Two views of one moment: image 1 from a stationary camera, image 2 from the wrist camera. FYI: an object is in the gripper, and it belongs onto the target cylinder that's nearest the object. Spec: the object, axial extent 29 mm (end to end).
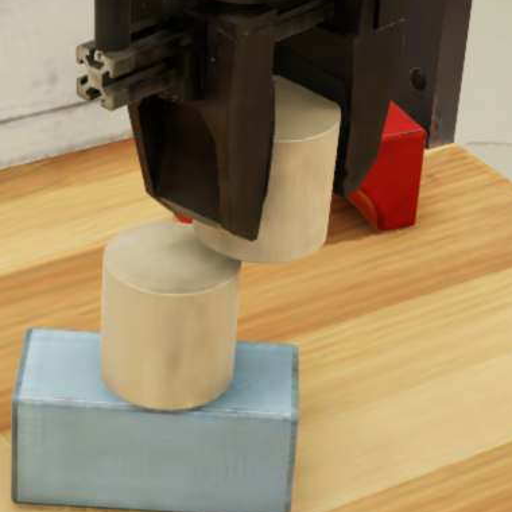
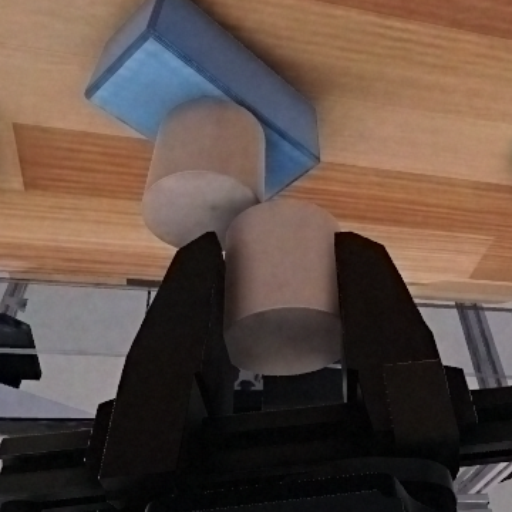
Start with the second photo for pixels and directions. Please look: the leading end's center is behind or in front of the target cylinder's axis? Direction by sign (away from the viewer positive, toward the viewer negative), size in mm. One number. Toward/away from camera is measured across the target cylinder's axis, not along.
+4
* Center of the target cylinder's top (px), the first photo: [172, 255]
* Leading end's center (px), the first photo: [259, 228]
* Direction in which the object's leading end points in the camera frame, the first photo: [-0.09, 0.85, 0.52]
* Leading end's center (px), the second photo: [284, 237]
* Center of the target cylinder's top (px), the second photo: [203, 216]
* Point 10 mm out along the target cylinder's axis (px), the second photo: [199, 248]
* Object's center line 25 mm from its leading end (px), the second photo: [287, 326]
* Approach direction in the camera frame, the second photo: [-0.11, -0.69, 0.72]
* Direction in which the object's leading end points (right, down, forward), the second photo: [-0.11, -0.70, 0.70]
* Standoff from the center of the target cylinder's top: 2 mm
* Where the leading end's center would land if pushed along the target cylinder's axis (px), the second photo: [284, 230]
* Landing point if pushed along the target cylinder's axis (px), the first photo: [258, 238]
